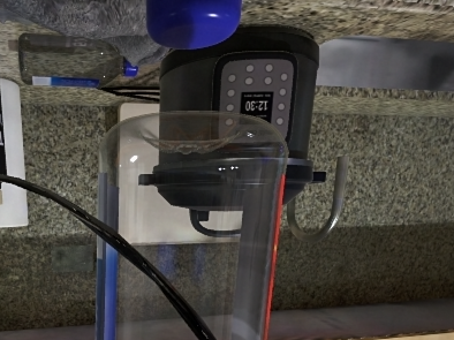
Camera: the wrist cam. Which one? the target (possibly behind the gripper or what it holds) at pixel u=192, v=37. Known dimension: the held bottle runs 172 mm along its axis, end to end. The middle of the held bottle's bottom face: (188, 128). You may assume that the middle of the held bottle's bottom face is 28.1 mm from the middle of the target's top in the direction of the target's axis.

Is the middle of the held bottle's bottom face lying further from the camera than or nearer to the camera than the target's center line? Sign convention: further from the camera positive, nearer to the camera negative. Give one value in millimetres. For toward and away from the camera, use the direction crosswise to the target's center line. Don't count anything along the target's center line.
-1

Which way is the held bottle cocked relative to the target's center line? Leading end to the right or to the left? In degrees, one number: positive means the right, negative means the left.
1

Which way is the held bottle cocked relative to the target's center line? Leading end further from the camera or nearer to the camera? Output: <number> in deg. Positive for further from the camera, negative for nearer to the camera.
4

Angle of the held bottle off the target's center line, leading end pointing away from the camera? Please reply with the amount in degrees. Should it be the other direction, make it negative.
4
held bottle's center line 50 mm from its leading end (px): (180, 270)
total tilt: 5°
